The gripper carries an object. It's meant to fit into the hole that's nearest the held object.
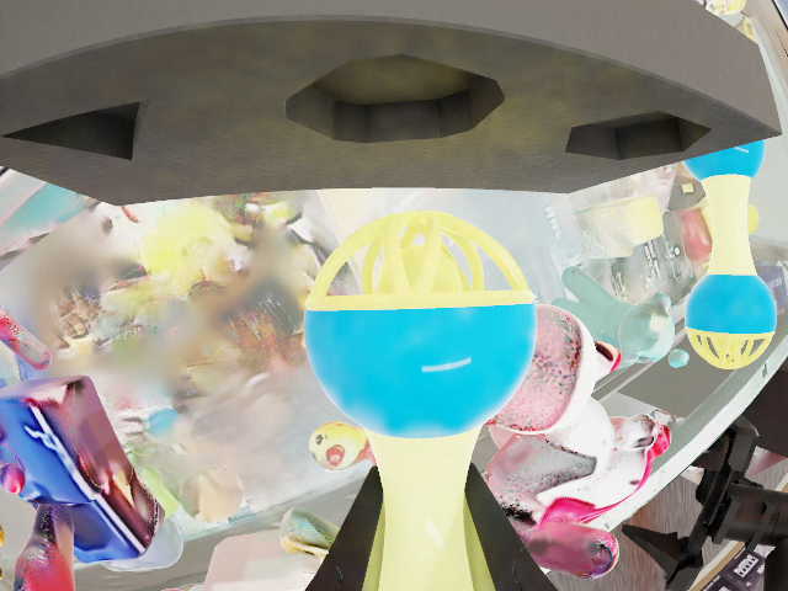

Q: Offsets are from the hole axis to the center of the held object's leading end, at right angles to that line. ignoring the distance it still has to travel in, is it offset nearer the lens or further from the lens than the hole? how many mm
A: further from the lens, 22.5 mm
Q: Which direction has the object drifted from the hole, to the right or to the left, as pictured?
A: It has drifted to the right.
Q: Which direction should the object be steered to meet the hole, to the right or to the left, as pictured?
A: It should be steered to the left.
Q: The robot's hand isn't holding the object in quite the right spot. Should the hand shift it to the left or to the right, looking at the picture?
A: It should shift it to the left.
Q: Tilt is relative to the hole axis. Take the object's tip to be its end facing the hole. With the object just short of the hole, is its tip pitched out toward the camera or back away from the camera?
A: Back away from the camera
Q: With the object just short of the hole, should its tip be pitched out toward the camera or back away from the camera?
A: Out toward the camera
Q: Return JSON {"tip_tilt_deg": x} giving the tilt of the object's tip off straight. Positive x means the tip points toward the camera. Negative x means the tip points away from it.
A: {"tip_tilt_deg": -4.1}
